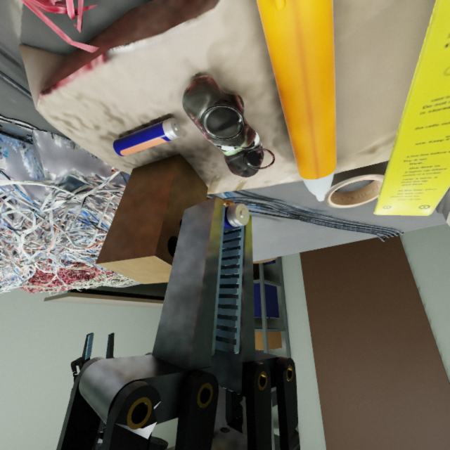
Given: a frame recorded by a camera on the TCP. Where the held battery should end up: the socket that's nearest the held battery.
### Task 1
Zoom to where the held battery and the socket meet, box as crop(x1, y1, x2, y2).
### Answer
crop(120, 160, 230, 270)
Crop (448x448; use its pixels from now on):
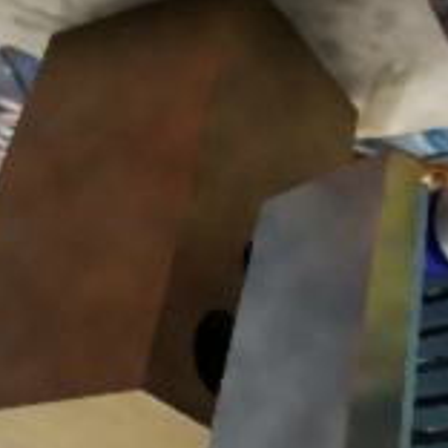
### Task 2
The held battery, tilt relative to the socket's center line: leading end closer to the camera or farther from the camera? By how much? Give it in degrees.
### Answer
22.0° farther
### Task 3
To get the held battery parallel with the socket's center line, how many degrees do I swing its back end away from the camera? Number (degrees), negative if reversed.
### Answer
22.0
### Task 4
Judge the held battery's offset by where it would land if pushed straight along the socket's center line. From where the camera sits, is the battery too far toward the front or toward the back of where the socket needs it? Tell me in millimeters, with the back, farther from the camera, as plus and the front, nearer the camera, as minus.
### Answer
+6 mm
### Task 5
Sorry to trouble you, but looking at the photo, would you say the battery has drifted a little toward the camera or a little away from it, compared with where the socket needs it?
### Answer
away
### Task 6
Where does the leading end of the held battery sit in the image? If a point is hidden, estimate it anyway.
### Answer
(271, 265)
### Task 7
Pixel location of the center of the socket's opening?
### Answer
(222, 353)
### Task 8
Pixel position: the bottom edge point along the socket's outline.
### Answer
(230, 398)
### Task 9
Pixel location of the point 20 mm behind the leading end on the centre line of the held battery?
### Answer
(361, 247)
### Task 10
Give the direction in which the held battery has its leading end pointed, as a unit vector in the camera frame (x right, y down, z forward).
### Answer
[-0.70, 0.12, 0.71]
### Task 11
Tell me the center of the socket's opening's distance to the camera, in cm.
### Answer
12.8 cm
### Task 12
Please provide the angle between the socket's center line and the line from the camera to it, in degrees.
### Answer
53.4
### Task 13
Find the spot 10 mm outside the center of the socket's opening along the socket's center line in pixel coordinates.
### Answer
(283, 344)
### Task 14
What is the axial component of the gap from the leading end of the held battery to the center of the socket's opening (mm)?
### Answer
6
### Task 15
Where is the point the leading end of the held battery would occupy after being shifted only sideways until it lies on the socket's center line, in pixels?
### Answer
(260, 347)
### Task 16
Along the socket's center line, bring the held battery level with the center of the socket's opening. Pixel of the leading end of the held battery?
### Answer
(234, 272)
